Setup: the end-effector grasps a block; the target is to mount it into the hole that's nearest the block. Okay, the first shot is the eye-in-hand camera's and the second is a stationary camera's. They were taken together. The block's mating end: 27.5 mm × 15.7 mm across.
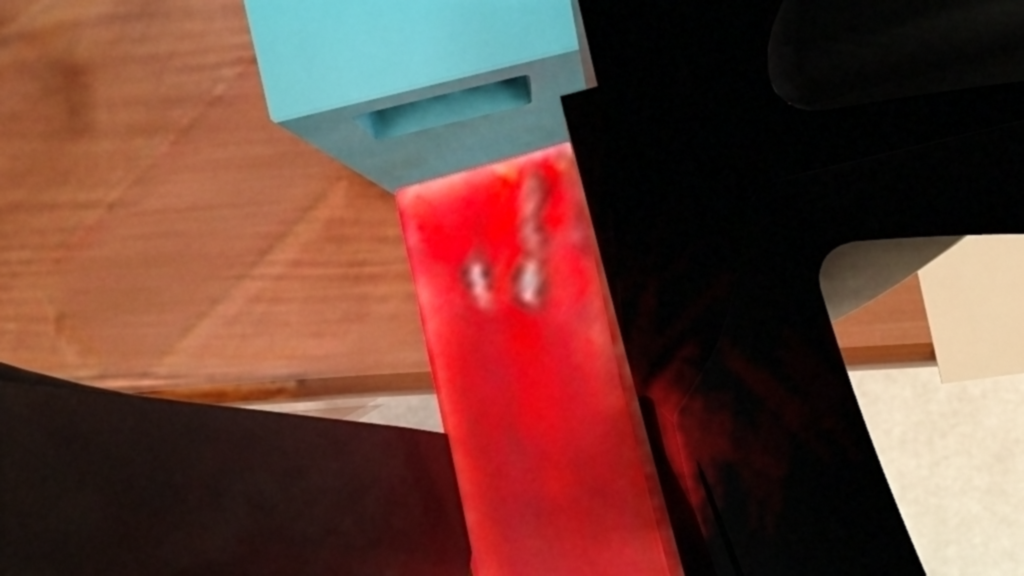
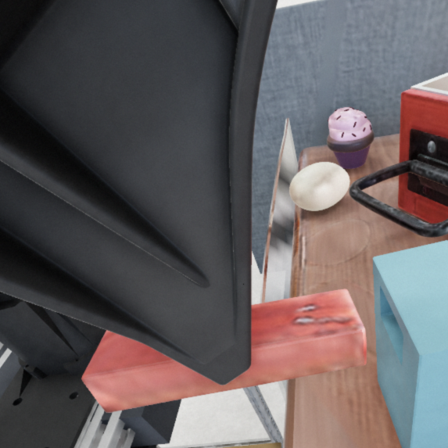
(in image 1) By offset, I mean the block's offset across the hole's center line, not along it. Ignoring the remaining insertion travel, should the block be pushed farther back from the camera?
Yes.
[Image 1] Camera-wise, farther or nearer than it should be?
Nearer
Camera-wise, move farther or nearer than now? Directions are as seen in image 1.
Farther
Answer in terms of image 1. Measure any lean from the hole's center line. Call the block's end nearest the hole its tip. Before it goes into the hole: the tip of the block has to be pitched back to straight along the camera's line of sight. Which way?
Toward the lens
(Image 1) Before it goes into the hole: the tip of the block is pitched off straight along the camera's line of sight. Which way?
Away from the lens
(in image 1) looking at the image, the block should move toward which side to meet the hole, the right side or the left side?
the left side
